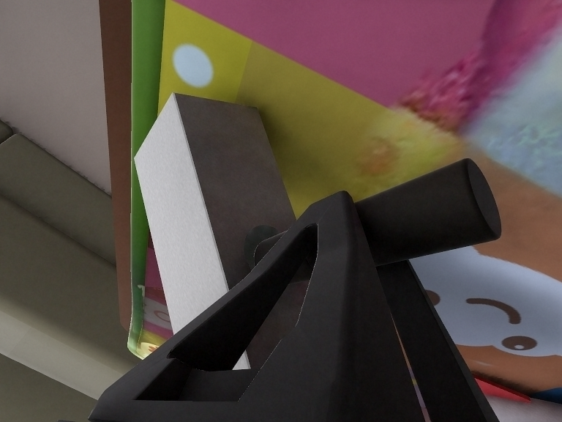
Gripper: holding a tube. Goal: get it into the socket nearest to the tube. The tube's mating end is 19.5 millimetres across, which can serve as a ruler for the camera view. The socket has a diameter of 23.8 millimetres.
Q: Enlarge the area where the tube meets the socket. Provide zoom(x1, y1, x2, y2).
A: zoom(180, 110, 440, 370)
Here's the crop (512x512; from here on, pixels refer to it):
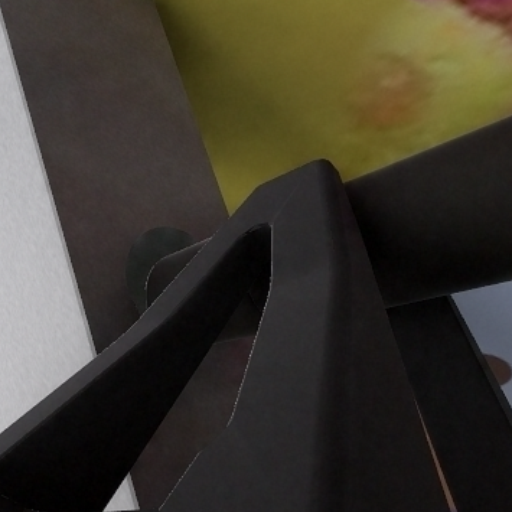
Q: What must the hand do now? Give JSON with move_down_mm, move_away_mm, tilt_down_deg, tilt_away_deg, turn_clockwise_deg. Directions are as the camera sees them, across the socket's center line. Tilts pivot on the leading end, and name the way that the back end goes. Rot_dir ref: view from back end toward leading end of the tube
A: {"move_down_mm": -3.4, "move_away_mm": 3.9, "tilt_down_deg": -8, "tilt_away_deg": -5, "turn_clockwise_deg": 0}
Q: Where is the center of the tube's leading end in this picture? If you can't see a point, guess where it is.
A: (179, 301)
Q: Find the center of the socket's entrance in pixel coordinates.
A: (177, 282)
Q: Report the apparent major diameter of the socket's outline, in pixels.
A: 121 px
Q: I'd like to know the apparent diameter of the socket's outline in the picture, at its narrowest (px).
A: 92 px
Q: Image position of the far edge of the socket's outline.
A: (216, 262)
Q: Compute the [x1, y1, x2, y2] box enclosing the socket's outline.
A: [126, 227, 225, 342]
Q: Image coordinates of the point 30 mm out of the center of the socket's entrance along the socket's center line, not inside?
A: (280, 224)
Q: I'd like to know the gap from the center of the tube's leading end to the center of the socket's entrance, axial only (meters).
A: 0.0023 m
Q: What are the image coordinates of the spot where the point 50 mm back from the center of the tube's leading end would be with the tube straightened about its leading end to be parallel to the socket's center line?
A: (383, 192)
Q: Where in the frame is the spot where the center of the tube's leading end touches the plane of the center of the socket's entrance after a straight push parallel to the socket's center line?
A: (172, 305)
